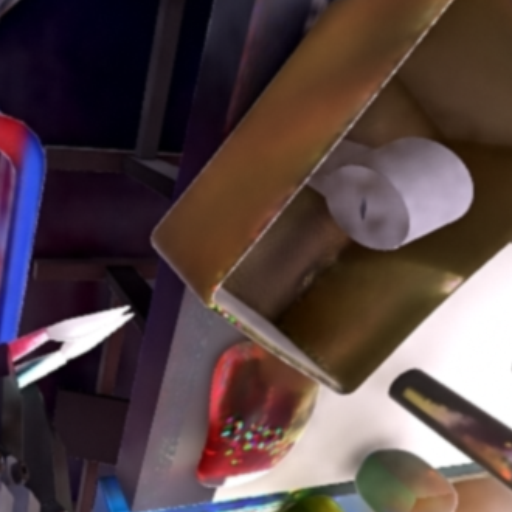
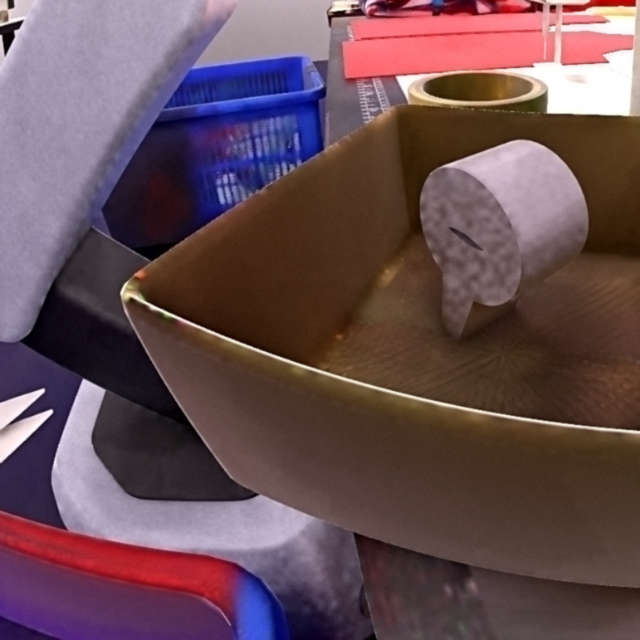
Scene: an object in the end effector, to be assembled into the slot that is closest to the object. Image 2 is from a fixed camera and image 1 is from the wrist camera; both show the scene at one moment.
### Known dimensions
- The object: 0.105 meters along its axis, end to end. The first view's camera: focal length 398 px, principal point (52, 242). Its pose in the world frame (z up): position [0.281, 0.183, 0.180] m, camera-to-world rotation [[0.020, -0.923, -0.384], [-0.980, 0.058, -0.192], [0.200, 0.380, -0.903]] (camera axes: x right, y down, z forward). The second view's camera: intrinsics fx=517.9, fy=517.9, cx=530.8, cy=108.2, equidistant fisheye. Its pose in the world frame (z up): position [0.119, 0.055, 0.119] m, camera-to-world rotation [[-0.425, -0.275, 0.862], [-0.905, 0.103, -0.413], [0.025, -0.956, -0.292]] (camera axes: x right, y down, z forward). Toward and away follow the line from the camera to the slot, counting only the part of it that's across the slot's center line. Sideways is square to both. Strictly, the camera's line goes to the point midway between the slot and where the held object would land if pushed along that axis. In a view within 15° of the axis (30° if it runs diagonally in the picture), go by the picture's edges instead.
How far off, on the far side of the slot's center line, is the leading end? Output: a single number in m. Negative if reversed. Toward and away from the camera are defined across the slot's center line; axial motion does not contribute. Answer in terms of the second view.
0.0026

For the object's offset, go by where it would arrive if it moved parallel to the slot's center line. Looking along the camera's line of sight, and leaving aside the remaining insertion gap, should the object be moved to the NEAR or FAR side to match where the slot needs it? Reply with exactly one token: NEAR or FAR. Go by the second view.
NEAR

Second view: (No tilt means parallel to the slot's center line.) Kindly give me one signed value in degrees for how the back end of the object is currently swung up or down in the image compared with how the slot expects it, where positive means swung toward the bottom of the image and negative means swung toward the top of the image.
+10°

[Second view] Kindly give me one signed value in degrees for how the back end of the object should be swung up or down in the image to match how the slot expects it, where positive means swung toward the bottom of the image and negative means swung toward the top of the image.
-10°

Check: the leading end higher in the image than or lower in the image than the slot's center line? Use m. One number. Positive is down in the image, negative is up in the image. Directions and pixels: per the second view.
-0.0025

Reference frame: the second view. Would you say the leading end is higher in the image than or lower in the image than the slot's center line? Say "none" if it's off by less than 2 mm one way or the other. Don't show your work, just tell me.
Higher
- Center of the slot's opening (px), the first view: (363, 207)
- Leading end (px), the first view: (131, 310)
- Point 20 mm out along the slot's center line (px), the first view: (321, 227)
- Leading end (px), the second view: (48, 400)
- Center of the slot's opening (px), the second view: (465, 238)
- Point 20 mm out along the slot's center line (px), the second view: (404, 267)
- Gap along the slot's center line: 0.1091 m
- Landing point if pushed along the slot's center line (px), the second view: (456, 232)
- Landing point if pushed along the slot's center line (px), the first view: (363, 200)
